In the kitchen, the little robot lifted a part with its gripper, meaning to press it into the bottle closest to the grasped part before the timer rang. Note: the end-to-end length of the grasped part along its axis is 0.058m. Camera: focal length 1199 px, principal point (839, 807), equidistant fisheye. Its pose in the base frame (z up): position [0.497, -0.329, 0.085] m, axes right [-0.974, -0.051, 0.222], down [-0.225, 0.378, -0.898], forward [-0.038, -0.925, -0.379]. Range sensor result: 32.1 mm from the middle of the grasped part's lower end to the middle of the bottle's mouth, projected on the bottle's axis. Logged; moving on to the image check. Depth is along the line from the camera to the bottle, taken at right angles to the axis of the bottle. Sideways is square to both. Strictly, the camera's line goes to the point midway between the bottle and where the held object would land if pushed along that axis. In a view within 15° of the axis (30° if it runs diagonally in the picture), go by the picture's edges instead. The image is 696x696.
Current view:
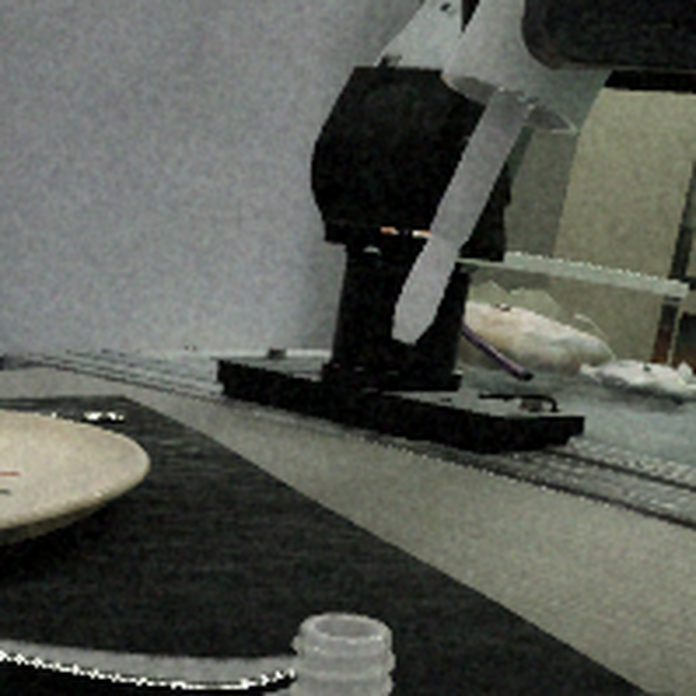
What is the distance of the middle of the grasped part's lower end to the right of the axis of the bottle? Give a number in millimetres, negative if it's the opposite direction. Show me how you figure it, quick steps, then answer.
Leading end at (402, 340), bottle at (346, 626)
Gap along the axis ≈ 32.1 mm
Pushed straight in, it lands at (364, 632)
Its miss has a component of 19.2 px to the right
Scale that way ≈ 8.82 px/mm
Offset = 19.2 / 8.82 = 2.2 mm
So: 2.2
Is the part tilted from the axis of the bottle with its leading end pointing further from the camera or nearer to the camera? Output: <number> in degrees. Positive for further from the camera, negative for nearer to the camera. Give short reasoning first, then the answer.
If it were straight, the part would be seen about 86° from end-on
It's seen about 88° from end-on
Its upper end leans 88 - 86 = 2° further from the camera, so its leading end points nearer to the camera
So: -2
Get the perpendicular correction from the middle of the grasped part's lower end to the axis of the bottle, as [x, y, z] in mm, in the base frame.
[2.6, -0.5, 0.0]
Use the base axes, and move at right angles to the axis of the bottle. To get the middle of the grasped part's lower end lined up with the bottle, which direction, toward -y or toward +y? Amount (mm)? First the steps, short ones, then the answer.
Move to the right ≈ -2.2 mm, along [-0.92, -0.40, 0.00]
Move further from the camera ≈ 1.5 mm, along [0.40, -0.92, 0.00]
y: -2.2 × -0.4 + 1.5 × -0.92 = -0.5 mm
So: -y, 0.5 mm
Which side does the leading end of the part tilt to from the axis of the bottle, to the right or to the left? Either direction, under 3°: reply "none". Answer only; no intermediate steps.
Left
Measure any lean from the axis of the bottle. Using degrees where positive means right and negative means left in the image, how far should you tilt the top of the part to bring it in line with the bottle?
-14°
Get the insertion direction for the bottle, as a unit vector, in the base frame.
[0.00, 0.00, -1.00]
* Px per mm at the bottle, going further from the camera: 2.7
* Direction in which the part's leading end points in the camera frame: [-0.42, 0.87, 0.25]
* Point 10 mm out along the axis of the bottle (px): (354, 539)
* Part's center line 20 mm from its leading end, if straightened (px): (437, 153)
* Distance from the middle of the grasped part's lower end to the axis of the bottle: 2.6 mm
